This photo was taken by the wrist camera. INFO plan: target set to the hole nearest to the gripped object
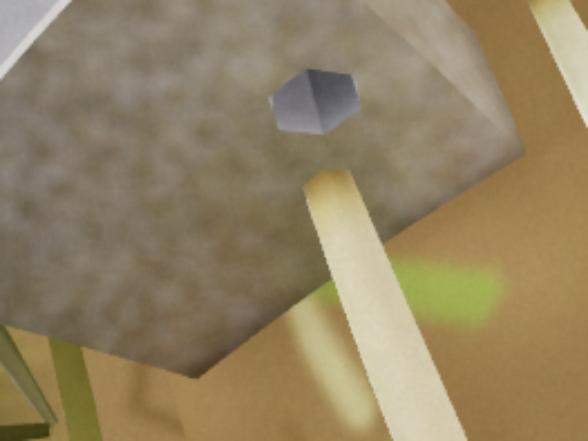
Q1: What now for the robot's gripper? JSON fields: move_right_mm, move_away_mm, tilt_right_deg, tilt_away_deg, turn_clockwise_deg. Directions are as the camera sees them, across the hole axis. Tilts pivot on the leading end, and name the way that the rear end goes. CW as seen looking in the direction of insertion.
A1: {"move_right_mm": 0.8, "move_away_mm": 2.0, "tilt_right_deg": -6, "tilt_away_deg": -1, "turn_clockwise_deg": 0}
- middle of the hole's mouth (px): (316, 102)
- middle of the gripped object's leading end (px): (327, 186)
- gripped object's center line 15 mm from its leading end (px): (394, 343)
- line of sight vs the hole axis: 44 deg
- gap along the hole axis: 11.3 mm
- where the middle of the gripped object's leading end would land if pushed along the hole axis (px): (302, 89)
